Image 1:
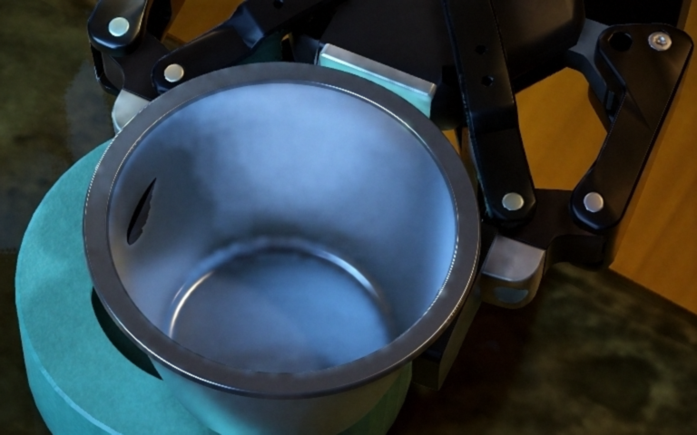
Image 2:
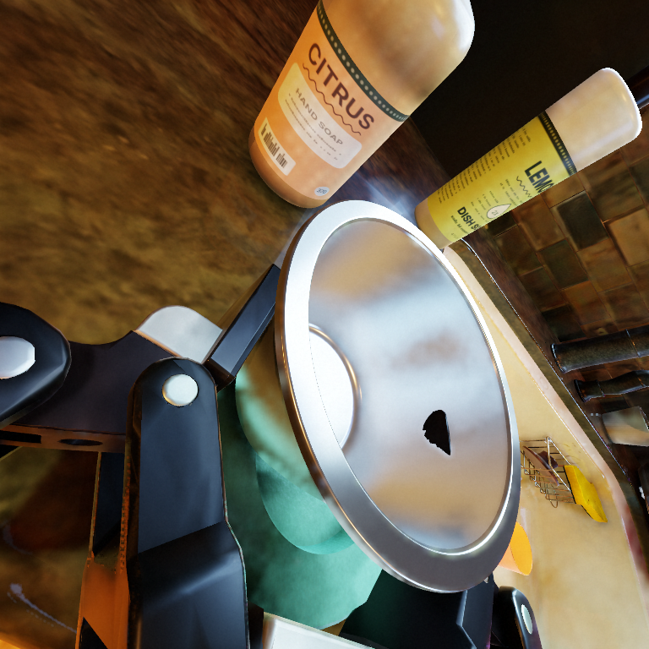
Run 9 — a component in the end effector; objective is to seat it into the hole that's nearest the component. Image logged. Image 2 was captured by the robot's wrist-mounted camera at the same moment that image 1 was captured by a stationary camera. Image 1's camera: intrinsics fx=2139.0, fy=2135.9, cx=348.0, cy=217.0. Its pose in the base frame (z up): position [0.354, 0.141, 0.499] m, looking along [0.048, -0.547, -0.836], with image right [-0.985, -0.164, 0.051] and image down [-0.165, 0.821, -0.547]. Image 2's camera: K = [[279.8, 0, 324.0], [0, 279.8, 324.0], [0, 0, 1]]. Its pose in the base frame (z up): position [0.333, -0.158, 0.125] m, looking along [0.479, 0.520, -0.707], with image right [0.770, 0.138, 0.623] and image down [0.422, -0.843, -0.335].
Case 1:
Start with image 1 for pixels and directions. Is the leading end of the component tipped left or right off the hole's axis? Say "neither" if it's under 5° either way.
neither
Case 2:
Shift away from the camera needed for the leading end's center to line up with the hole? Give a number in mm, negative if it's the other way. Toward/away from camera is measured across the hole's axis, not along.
20.1
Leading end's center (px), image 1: [277, 345]
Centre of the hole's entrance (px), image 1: [220, 276]
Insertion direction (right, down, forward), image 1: [-0.05, 0.55, 0.84]
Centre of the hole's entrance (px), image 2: [333, 447]
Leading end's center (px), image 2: [305, 392]
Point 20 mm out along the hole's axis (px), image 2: [370, 446]
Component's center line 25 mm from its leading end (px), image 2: [347, 380]
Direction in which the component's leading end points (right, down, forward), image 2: [-0.63, 0.33, 0.70]
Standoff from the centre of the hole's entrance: 0.4 mm
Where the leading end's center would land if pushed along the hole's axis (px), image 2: [304, 392]
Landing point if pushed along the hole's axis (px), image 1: [277, 345]
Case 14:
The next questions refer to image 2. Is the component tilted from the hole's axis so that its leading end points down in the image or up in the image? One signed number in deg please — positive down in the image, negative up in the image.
0
